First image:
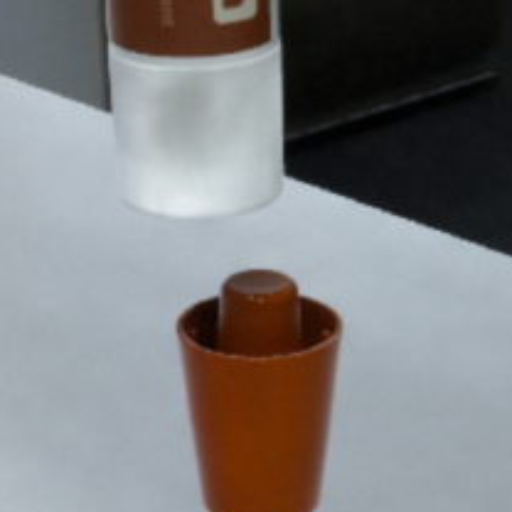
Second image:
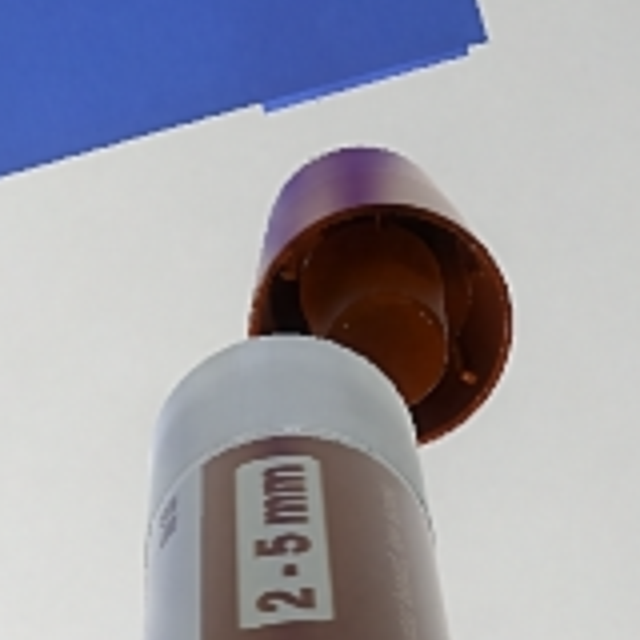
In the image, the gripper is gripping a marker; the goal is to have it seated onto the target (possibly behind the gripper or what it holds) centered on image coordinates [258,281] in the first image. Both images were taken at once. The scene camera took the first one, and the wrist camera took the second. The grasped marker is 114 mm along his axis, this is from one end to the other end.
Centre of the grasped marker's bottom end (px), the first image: (201, 189)
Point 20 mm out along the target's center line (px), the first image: (257, 111)
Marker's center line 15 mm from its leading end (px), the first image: (194, 53)
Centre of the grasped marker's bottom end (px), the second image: (283, 458)
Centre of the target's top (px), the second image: (386, 356)
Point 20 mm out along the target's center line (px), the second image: (412, 464)
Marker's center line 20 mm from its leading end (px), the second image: (291, 588)
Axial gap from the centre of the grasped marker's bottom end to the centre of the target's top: 13.2 mm
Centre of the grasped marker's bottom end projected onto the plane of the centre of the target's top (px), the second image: (274, 387)
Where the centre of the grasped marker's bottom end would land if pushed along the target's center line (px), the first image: (204, 302)
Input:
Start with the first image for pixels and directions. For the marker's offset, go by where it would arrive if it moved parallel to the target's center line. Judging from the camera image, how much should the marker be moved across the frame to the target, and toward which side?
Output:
6.2 mm toward the right
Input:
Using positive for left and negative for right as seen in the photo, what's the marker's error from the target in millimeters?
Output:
+6.2 mm
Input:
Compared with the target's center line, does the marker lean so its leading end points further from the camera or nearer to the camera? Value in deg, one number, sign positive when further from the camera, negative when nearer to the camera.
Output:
1
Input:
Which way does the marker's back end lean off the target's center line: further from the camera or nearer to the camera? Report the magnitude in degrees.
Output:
Nearer, 1°
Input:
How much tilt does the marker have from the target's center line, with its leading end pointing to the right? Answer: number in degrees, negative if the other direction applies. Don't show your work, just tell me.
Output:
1
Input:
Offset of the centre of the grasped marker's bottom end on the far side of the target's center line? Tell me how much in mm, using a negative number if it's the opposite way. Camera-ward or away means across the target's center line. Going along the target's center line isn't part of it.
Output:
-5.4
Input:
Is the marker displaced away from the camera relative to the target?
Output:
No
